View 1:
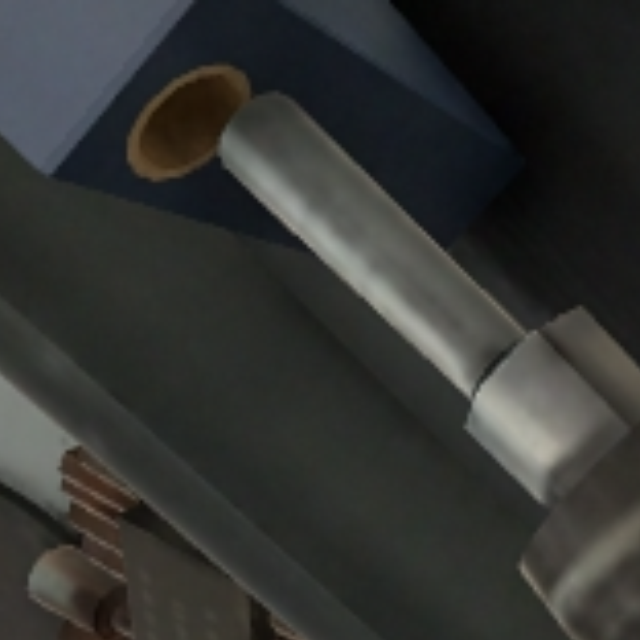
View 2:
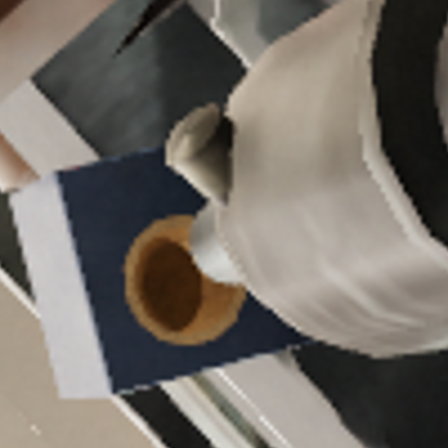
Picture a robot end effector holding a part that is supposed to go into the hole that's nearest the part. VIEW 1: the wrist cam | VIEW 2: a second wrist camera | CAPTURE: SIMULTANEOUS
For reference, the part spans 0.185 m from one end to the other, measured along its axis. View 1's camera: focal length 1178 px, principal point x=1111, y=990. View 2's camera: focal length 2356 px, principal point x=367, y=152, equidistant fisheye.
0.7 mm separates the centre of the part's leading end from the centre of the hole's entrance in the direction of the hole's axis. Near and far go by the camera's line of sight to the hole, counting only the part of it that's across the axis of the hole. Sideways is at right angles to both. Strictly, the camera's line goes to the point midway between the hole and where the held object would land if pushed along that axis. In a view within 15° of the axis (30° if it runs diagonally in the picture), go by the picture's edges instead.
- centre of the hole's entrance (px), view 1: x=190, y=123
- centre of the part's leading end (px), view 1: x=250, y=125
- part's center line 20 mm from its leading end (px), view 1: x=463, y=343
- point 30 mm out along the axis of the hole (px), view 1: x=511, y=455
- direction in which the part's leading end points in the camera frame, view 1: [-0.64, -0.66, -0.40]
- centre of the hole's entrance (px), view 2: x=185, y=280
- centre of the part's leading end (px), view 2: x=230, y=241
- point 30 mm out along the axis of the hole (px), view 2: x=278, y=257
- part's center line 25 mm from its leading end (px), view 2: x=312, y=211
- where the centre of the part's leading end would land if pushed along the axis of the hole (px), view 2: x=228, y=242
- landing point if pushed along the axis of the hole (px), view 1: x=241, y=116

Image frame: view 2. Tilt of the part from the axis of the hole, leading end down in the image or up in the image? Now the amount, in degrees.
1.2° down

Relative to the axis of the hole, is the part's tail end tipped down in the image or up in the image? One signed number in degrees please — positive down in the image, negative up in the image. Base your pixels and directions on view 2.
-1.2

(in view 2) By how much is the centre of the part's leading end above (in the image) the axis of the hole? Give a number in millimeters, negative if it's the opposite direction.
3.4

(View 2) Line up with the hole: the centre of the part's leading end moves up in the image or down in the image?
down

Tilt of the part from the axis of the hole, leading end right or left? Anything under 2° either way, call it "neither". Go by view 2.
neither
